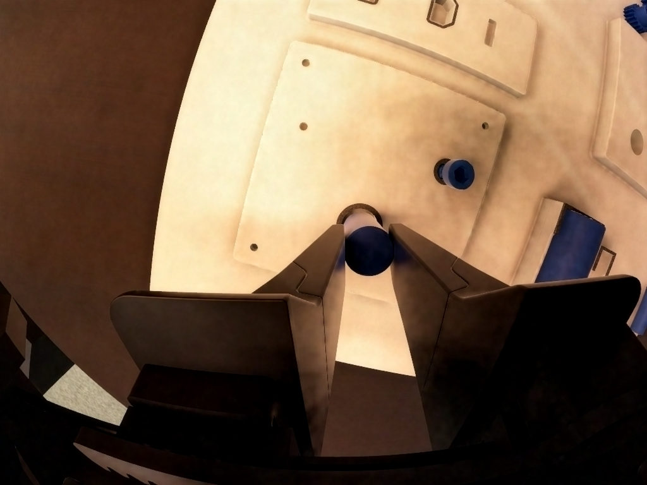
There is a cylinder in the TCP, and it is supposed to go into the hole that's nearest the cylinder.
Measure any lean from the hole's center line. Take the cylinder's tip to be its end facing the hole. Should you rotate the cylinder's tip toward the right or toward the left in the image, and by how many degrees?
Toward the left, 3°
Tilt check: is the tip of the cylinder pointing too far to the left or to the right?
right
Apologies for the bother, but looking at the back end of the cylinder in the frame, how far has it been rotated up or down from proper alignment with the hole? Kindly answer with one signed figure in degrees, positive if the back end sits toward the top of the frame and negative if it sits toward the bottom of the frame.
+4°
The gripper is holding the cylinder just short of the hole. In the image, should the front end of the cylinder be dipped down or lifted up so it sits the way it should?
up
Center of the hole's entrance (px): x=359, y=226
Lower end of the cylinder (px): x=360, y=229
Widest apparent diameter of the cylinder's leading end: 35 px
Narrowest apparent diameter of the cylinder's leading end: 34 px
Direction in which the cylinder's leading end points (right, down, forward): [0.05, -0.18, 0.98]
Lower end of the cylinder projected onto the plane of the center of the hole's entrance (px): x=359, y=227
